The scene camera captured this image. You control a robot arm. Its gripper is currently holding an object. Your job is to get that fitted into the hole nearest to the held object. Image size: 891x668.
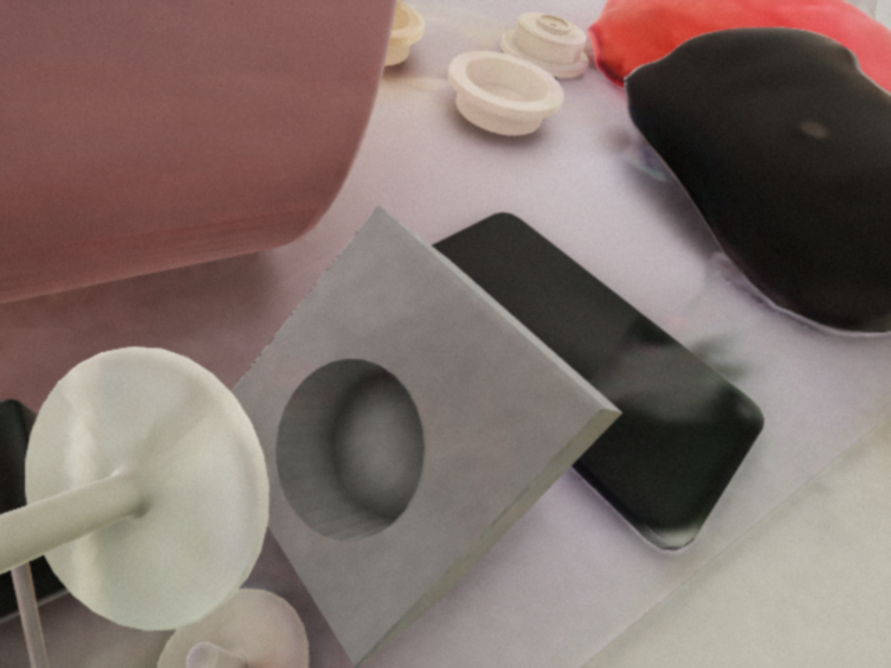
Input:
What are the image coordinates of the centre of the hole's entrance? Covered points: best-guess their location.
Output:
x=344, y=446
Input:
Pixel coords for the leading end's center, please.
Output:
x=148, y=484
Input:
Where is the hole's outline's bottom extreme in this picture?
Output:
x=349, y=541
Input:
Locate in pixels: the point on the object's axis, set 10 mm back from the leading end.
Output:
x=70, y=516
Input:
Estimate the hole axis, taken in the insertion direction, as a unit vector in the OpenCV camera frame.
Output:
[0.40, 0.16, 0.90]
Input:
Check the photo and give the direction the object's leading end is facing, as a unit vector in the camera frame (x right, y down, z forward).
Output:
[0.22, -0.02, 0.97]
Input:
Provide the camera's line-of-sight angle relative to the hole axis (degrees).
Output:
35
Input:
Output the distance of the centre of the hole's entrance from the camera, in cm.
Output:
10.0 cm
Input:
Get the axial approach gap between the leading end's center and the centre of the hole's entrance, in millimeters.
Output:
39
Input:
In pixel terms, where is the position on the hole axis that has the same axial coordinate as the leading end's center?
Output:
x=159, y=461
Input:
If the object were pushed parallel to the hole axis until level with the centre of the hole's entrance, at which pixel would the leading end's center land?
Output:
x=337, y=461
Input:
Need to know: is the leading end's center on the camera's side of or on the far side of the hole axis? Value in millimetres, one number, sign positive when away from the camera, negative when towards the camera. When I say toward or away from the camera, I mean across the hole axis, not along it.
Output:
2
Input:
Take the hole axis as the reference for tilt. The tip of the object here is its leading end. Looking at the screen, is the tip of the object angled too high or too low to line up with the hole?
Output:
Too high
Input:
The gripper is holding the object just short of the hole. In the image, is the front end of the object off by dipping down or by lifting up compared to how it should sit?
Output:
up
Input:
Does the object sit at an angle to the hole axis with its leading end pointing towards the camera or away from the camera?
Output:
away
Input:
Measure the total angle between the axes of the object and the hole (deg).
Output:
16
